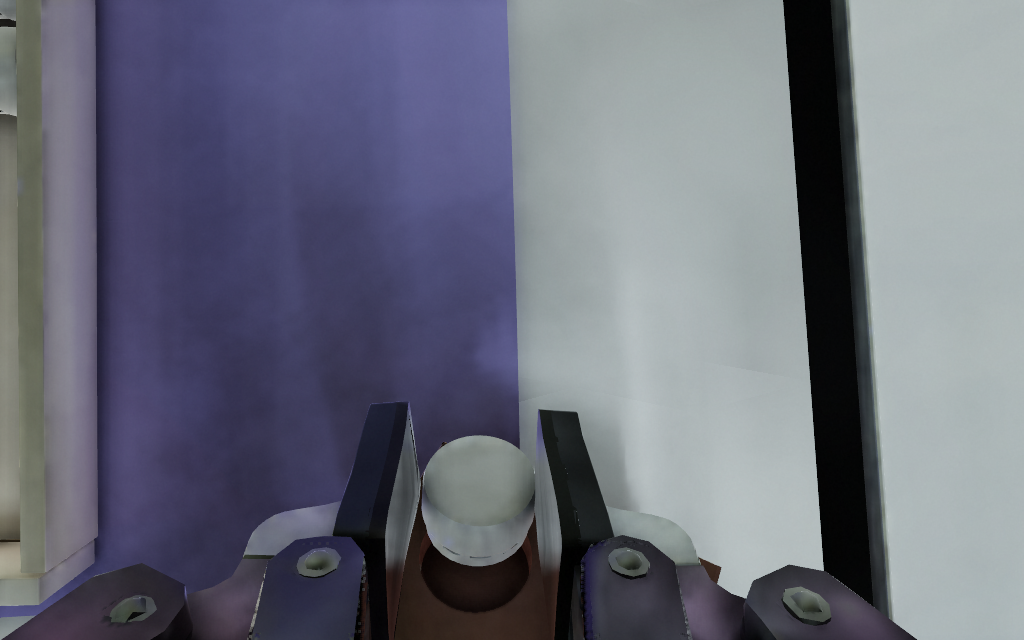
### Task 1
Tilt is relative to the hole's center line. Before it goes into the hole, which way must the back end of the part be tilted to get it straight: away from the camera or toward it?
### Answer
The back end must be tilted 8° toward the camera.

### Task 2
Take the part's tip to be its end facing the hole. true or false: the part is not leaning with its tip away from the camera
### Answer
true

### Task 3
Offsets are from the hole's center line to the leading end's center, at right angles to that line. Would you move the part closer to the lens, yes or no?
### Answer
Yes

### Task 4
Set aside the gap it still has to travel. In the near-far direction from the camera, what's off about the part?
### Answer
It's too far from the camera.
